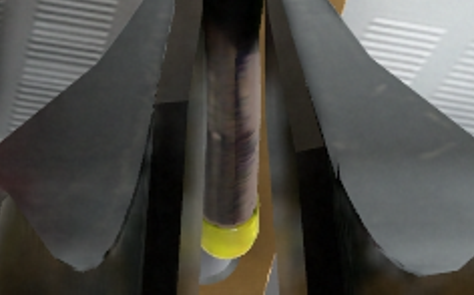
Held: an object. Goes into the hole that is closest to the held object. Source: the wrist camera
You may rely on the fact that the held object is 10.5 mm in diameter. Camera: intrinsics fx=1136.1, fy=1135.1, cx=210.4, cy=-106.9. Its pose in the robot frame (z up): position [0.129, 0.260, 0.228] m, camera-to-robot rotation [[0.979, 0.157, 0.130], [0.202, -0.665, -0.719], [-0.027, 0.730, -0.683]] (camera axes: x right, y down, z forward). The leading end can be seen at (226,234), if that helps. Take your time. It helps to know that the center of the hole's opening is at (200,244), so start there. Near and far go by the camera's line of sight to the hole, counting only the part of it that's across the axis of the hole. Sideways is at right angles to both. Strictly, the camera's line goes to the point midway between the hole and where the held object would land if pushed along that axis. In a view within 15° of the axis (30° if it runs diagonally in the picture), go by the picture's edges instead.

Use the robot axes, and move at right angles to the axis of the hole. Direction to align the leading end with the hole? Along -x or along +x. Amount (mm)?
-x, 2.6 mm
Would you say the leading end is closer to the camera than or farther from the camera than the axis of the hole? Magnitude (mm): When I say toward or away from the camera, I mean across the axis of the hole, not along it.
Closer, 1.2 mm
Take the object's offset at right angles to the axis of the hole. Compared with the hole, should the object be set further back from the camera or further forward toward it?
Further back
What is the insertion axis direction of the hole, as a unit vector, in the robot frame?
[0.00, -1.00, 0.00]
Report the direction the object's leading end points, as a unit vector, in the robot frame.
[0.20, -0.98, 0.03]
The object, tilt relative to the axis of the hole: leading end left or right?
Right
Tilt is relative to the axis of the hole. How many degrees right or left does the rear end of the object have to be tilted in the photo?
12° right.
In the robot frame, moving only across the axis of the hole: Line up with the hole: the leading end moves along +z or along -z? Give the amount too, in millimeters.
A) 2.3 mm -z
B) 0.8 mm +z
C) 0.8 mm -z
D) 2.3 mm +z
A
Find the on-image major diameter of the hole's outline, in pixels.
68 px
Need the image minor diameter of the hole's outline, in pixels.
62 px
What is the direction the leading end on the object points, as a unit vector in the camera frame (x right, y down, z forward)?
[0.00, 0.70, 0.71]
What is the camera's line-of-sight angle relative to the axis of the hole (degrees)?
28°
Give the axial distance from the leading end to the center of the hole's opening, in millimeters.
9.1 mm
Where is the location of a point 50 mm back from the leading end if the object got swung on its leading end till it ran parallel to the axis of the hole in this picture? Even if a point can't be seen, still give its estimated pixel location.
(305,65)
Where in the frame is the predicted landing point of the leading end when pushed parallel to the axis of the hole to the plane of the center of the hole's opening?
(215,258)
